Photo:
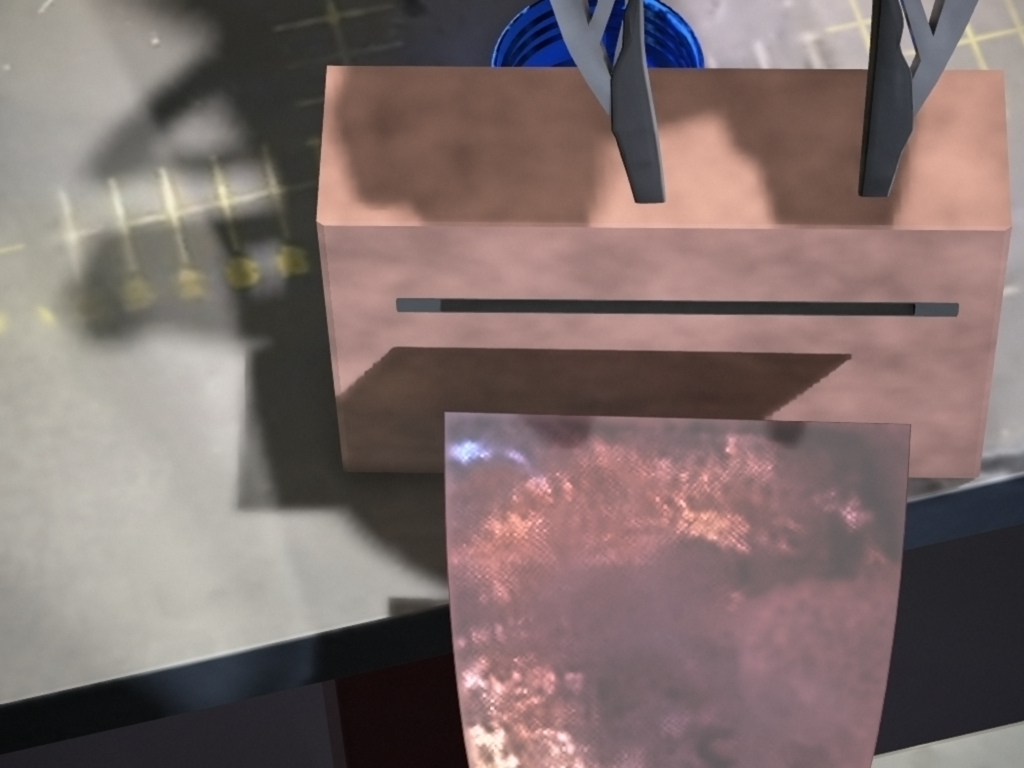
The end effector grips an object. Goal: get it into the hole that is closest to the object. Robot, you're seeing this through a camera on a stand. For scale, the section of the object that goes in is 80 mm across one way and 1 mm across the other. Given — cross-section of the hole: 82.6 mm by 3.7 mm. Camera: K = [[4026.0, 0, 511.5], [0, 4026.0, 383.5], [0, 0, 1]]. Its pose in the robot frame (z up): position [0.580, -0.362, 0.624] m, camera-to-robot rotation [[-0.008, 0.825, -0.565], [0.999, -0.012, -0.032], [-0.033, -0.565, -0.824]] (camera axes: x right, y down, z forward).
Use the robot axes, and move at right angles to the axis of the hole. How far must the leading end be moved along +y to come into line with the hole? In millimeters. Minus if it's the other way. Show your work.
Move right ≈ -0.2 mm, along [0.02, 1.00, 0.00]
Move to the far side ≈ -3.2 mm, along [0.00, 0.00, -1.00]
y: -0.2 × 1.0 + -3.2 × 0.0 = -0.2 mm
Answer: -0.2
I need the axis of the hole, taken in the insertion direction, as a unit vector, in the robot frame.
[-1.00, 0.02, 0.00]
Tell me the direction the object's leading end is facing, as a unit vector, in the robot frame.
[-0.98, 0.03, 0.19]
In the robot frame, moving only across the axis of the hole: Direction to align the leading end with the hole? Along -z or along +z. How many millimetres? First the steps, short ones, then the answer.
Move right ≈ -0.2 mm, along [0.02, 1.00, 0.00]
Move to the far side ≈ -3.2 mm, along [0.00, 0.00, -1.00]
z: -0.2 × 0.0 + -3.2 × -1.0 = 3.2 mm
Answer: +z, 3.2 mm
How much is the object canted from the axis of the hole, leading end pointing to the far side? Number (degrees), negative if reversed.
-11
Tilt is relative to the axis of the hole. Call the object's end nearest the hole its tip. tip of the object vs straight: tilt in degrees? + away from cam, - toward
-11°
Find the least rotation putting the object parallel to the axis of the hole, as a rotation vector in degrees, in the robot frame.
[0, -11, 1]
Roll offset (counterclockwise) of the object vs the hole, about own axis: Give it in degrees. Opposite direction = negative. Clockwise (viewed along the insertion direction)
0
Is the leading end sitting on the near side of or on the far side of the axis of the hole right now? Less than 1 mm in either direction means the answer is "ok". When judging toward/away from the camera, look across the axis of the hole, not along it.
far side
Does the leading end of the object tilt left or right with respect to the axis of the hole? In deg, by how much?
right, 1°
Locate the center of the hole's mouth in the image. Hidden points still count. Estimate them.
(676, 307)
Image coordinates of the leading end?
(677, 417)
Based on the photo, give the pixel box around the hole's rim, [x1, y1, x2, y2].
[438, 299, 915, 315]
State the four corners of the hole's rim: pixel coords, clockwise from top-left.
(438, 299), (915, 303), (914, 315), (439, 311)
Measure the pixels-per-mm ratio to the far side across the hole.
3.3
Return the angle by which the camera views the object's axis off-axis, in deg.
67°
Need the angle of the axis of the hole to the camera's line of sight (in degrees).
55°
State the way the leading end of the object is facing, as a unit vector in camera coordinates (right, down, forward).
[0.04, -0.92, 0.40]
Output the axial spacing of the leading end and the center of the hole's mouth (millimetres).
20.9 mm
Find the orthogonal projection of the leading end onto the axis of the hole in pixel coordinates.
(676, 407)
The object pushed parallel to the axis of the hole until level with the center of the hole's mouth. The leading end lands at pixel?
(677, 318)
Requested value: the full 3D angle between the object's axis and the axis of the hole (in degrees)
11°
